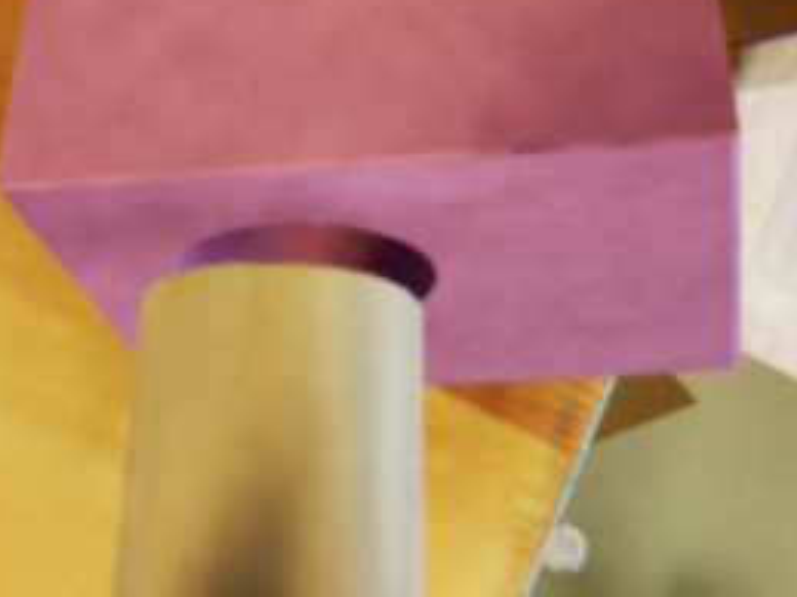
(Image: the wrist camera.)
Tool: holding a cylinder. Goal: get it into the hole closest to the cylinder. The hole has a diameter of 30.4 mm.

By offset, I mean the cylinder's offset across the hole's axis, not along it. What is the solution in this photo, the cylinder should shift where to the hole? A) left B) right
B
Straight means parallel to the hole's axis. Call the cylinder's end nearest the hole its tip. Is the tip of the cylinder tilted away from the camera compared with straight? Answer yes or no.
no
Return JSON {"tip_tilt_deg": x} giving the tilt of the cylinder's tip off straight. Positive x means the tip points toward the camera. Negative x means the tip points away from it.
{"tip_tilt_deg": 5}
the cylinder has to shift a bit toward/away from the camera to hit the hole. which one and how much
away, 18 mm
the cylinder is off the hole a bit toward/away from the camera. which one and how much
toward, 18 mm
